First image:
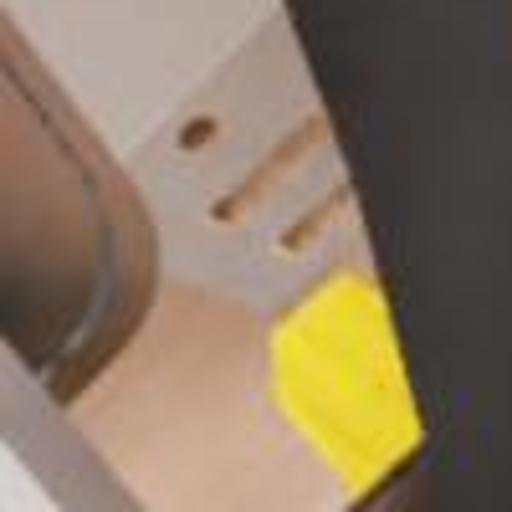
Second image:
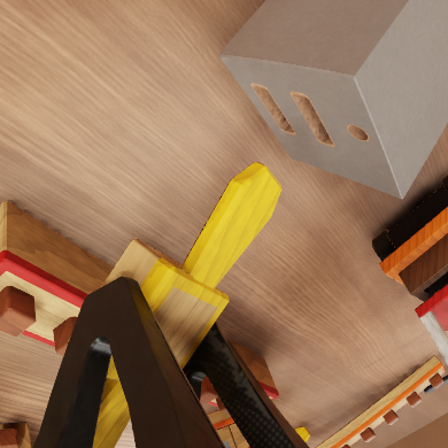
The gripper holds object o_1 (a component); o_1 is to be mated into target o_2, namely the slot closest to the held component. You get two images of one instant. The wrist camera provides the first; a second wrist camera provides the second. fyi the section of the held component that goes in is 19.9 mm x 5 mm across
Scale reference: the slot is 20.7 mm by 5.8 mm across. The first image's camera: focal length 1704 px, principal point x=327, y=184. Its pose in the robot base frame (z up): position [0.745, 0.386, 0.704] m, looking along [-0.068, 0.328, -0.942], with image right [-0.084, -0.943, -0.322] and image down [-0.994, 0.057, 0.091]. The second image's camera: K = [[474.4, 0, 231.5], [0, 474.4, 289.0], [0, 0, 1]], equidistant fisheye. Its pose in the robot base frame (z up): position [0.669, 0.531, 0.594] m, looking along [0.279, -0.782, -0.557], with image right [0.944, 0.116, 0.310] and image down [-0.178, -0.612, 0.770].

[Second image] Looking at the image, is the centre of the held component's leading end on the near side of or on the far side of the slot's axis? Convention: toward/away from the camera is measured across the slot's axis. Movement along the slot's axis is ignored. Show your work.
The second image: leading end at x=269, y=173, slot at x=313, y=120
The first image: leading end at x=311, y=304, slot at x=272, y=169
Let g be the gap along the axis, d the offset away from the second image's camera, and s the offset to the right in the second image
s ≈ -1.3 mm
In the second image it looks 17.7 mm out along the axis: 0.91 g + 0.42 d = 17.7
In the first image it looks -3.8 mm across the axis (right is positive): 0.95 d + 0.31 s = -3.8
Solving: g = 21.1 mm, d = -3.6 mm
So: Near side
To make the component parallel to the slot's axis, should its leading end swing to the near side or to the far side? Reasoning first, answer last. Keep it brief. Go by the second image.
If it were straight, the component would be seen about 73° from end-on
It's seen about 78° from end-on
Its back end leans 78 - 73 = 5° to the far side, so its leading end points to the near side
So: Far side
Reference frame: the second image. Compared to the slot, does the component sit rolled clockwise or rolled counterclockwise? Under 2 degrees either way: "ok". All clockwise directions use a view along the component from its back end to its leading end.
Clockwise
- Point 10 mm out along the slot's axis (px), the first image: x=302, y=223
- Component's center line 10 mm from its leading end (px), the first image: x=351, y=363
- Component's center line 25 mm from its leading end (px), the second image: x=214, y=254
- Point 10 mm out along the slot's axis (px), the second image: x=294, y=147
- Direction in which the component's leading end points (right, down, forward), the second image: [0.56, -0.83, -0.04]
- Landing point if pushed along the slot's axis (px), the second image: x=312, y=113
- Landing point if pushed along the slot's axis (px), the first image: x=247, y=183
